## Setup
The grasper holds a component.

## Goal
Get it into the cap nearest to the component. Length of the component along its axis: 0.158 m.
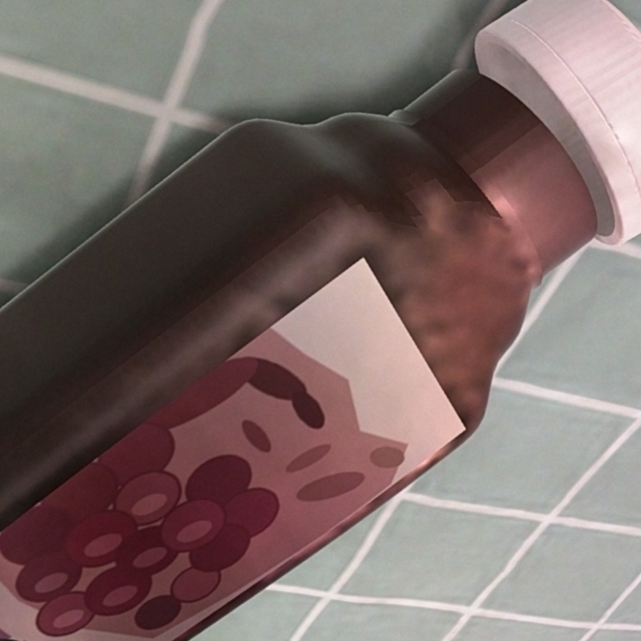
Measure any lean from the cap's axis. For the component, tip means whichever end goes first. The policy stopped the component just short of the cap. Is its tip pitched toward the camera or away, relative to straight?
Its tip is pitched away from the camera.
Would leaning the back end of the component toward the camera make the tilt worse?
Yes
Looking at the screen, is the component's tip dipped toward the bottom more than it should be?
No
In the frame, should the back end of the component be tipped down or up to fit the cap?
up
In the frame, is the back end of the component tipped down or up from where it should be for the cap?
down
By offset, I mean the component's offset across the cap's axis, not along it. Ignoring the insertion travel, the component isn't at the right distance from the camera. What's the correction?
Bring it closer to the camera.
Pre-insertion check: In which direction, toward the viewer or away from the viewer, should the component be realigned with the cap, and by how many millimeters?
Toward the viewer, 4 mm
